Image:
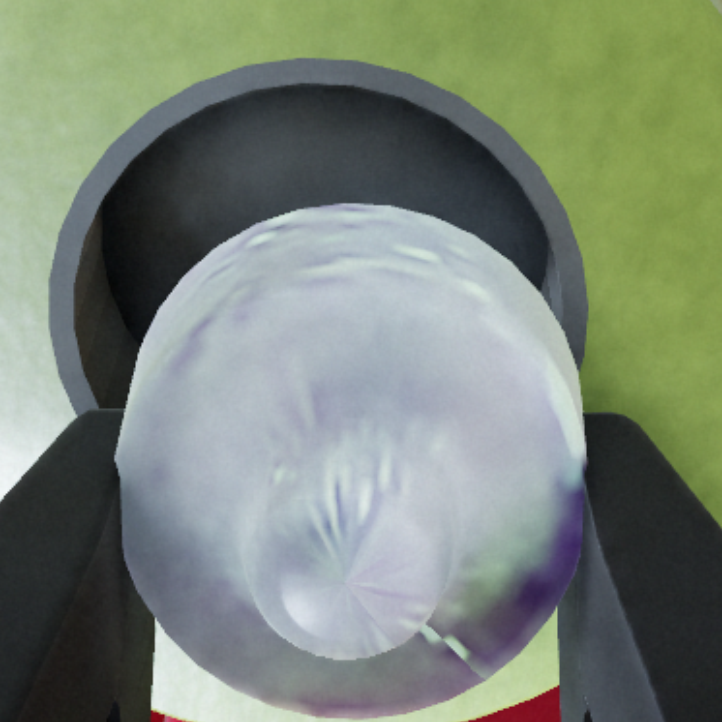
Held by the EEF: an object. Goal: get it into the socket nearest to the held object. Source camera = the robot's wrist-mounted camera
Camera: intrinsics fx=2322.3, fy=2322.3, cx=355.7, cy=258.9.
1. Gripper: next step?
Tilt the object's rear end 5° further from the camera, pivoting on its leading end. Shift the object 2 mm to the left. Then guide it straight in.
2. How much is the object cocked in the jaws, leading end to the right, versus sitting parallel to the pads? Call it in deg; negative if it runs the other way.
0
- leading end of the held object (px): [356, 412]
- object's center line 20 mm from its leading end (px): [345, 573]
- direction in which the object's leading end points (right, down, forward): [0.02, -0.28, 0.96]
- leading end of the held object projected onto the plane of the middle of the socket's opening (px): [360, 320]
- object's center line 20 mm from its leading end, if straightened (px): [346, 608]
